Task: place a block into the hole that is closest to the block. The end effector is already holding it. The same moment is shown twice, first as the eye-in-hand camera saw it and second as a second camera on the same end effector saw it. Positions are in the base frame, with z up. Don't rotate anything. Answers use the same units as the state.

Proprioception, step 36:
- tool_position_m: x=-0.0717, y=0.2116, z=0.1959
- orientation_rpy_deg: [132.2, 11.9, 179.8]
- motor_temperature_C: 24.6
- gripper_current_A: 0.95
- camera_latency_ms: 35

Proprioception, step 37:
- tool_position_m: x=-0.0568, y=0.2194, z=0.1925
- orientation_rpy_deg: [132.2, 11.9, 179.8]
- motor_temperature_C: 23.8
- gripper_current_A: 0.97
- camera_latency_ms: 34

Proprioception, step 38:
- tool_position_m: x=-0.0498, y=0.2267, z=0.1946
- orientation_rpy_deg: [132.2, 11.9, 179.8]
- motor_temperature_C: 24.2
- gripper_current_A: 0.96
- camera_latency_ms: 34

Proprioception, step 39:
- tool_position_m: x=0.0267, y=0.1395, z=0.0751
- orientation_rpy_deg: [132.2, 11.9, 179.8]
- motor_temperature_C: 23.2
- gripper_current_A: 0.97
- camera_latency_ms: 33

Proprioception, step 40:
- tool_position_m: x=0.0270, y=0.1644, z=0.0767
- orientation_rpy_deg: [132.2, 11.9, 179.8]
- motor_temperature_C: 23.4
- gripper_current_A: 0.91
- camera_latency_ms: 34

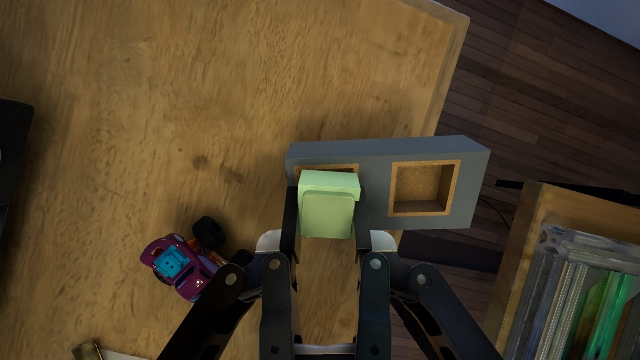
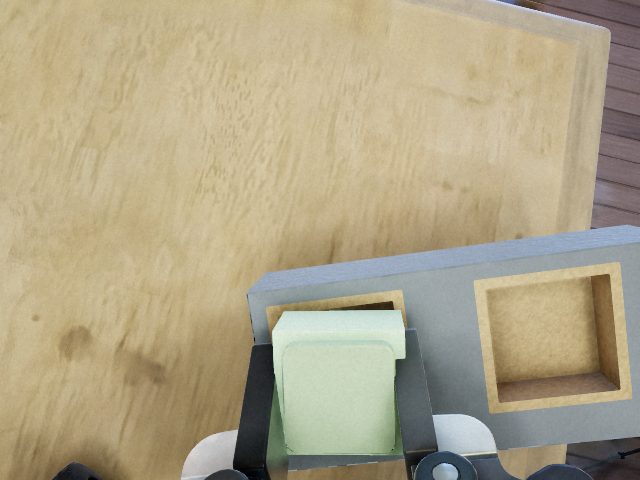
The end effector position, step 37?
x=-0.0568, y=0.2194, z=0.1925
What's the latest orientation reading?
[132.2, 11.9, 179.8]
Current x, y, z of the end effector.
x=0.0270, y=0.1644, z=0.0767
